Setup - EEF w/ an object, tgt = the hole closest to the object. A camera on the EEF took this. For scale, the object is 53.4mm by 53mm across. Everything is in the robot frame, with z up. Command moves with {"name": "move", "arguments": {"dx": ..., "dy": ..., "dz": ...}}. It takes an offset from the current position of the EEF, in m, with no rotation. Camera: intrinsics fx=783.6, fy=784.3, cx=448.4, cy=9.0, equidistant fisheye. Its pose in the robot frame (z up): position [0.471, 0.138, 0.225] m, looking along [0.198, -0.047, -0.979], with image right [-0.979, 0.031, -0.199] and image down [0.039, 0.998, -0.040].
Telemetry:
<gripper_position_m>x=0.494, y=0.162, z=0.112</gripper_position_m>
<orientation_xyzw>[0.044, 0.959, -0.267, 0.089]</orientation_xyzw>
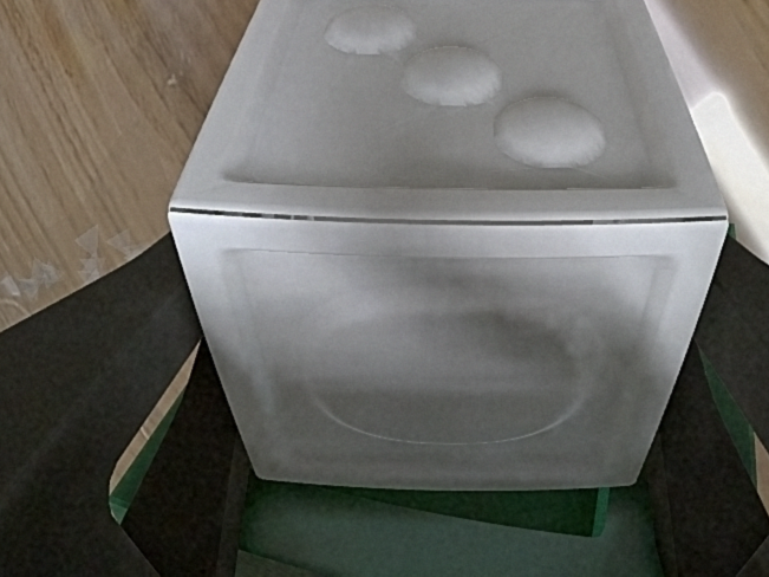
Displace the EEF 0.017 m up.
{"name": "move", "arguments": {"dx": 0.000, "dy": 0.000, "dz": 0.017}}
